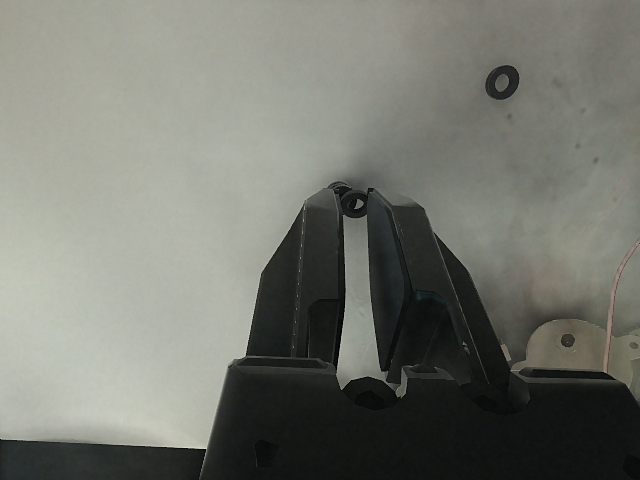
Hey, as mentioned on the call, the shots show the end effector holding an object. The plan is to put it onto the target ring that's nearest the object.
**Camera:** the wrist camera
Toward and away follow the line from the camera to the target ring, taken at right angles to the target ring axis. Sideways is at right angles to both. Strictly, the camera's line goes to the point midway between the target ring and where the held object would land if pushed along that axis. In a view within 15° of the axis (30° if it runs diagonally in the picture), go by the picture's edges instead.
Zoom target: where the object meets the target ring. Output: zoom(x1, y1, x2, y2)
zoom(310, 130, 410, 230)
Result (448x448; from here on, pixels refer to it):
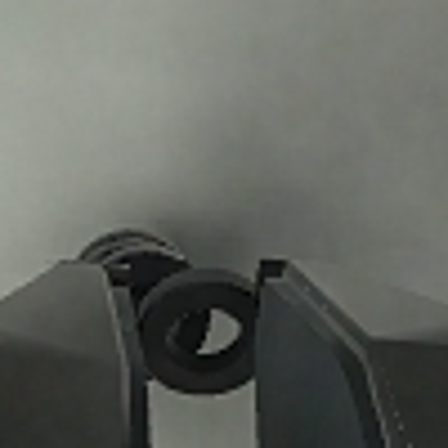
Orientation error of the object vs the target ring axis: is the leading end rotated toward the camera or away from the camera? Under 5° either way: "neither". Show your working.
Leading end at [204, 324]
10 mm back along its center line: [211, 413]
If it were straight, that would be at [226, 371]
The difference has a component of 35.2 px away from the camera
At about 14.73 px/mm, that's 35.2 / 14.73 = 2.4 mm
Its tail end leans asin(2.4 / 10) = 14° that way, so its leading end points toward the camera
Answer: Toward
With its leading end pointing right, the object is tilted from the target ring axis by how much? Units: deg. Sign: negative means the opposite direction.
11
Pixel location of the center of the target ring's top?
[144, 318]
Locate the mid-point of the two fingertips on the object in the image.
[205, 292]
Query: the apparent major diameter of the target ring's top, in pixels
137
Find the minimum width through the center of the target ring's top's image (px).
128
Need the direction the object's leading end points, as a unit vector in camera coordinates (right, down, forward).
[0.03, -0.65, 0.76]
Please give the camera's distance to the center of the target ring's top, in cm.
11.4 cm
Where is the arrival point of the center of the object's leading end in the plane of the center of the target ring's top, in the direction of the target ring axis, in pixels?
[198, 311]
